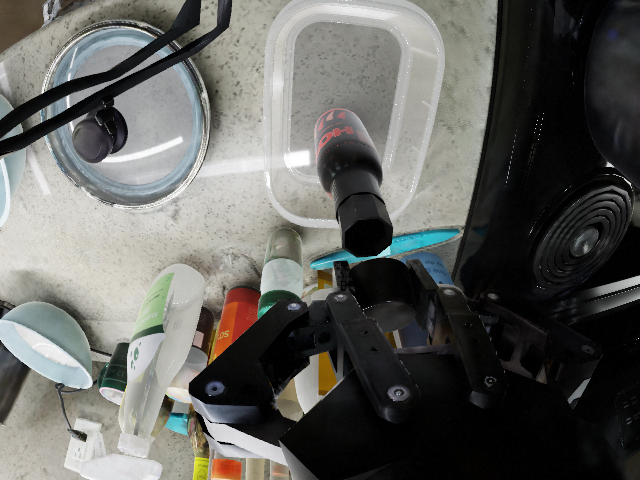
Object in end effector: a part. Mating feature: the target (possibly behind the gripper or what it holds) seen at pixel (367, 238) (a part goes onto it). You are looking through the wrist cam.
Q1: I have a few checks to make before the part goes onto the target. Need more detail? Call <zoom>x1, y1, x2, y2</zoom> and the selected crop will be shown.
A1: <zoom>290, 180, 440, 330</zoom>
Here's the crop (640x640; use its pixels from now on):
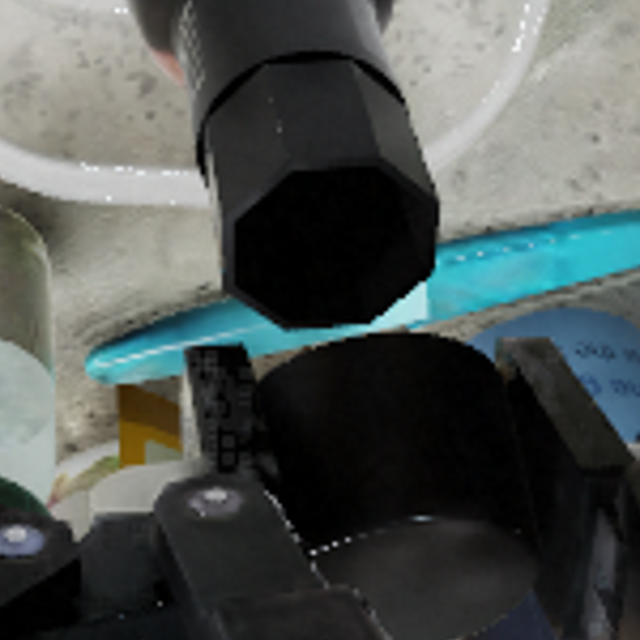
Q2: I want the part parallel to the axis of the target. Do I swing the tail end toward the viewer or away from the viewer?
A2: Toward
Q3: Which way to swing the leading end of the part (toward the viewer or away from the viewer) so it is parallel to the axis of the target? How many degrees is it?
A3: Away, 7.3°
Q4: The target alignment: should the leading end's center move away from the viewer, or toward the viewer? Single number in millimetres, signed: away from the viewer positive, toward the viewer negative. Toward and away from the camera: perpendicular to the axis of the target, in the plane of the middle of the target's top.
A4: -15.5
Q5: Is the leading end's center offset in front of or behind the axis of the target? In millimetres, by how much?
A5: Behind, 15.5 mm
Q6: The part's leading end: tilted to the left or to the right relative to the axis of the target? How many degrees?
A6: Right, 2.8°
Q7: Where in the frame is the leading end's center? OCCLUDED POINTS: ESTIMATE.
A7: [369, 416]
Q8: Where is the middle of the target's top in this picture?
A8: [331, 248]
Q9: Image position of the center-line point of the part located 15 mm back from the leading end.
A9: [386, 519]
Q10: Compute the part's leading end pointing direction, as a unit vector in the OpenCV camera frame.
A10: [-0.03, -0.73, 0.68]
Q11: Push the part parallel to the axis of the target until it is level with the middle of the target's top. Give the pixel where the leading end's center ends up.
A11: [350, 336]
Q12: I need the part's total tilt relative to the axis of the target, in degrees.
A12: 7.8°
